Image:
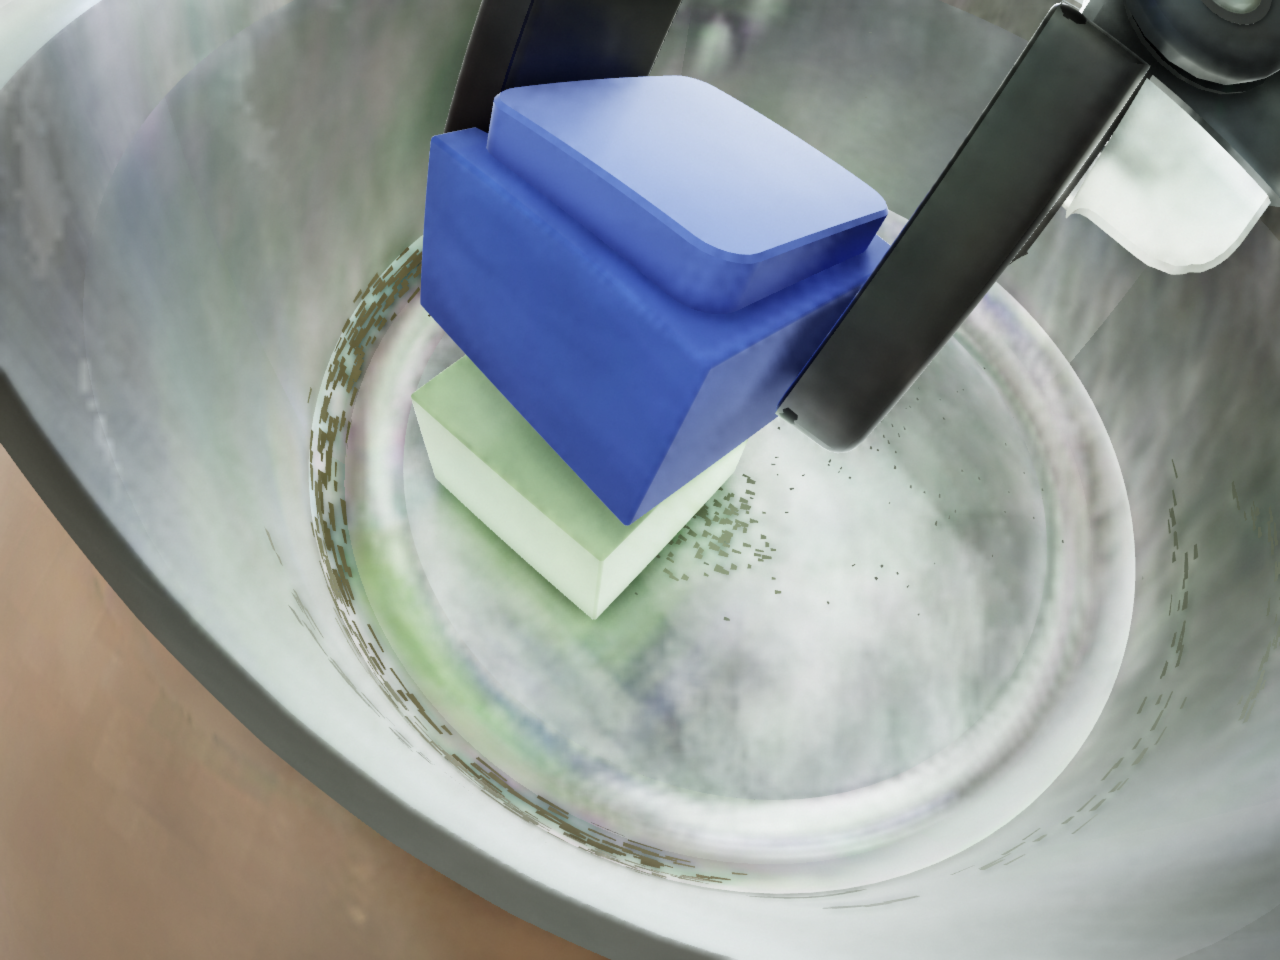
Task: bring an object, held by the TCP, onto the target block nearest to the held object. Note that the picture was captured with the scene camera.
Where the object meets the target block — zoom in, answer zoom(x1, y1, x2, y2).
zoom(260, 0, 1030, 770)
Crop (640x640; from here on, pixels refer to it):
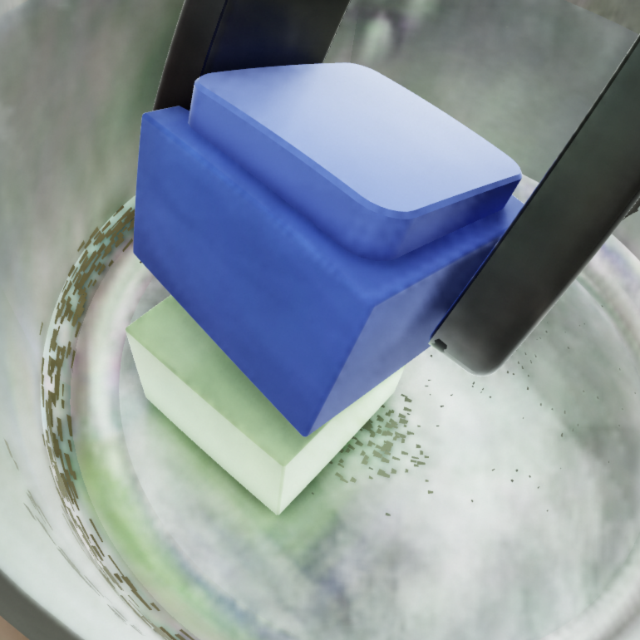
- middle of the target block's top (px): (276, 323)
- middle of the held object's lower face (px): (308, 284)
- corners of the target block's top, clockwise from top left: (121, 325), (272, 225), (424, 325), (284, 467)
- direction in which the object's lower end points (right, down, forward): [-0.27, 0.55, 0.79]
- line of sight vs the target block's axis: 41°
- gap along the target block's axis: 11.0 mm
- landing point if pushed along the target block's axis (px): (300, 339)
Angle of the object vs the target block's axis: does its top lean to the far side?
yes
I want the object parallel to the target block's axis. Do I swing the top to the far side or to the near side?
near side
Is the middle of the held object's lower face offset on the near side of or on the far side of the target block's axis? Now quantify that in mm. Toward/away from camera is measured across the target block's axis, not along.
2.4 mm to the near side
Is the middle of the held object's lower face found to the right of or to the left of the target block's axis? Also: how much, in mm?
3.6 mm right
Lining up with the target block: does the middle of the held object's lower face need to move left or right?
left
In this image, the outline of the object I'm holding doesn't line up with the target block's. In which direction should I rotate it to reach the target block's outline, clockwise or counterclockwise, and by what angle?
Counterclockwise, 6°.
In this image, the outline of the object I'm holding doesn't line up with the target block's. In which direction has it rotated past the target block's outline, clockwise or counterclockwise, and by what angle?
Clockwise, 6°.
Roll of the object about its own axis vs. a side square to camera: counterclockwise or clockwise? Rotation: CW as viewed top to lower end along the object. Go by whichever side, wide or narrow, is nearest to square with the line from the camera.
clockwise
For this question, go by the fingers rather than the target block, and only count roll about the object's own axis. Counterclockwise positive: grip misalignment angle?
-10°
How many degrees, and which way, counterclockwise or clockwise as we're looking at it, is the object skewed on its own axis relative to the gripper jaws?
10 degrees clockwise
